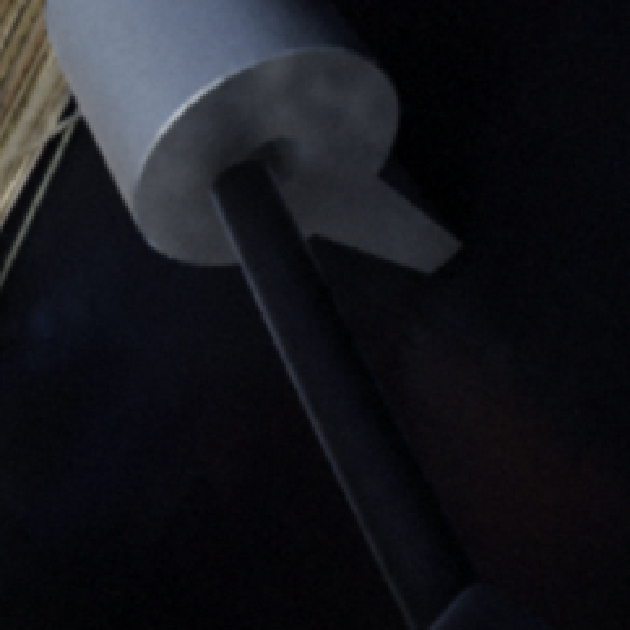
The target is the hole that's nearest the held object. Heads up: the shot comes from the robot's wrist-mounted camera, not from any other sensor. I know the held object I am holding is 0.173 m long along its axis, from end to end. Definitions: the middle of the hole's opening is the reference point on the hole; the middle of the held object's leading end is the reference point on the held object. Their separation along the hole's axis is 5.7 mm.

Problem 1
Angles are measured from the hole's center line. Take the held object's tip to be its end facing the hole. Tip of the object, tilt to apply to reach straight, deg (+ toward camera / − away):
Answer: 3°
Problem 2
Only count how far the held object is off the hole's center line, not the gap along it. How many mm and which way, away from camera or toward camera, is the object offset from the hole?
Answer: 7 mm toward the camera.
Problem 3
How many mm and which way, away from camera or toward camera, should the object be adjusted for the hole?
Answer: 7 mm away from the camera.
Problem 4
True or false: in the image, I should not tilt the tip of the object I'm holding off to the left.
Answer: False
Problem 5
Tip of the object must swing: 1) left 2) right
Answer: 1
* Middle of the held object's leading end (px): (242, 185)
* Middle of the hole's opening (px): (272, 165)
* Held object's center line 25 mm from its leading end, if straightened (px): (302, 283)
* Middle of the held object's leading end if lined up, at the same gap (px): (285, 185)
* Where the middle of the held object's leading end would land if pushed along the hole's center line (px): (229, 164)
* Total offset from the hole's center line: 10 mm
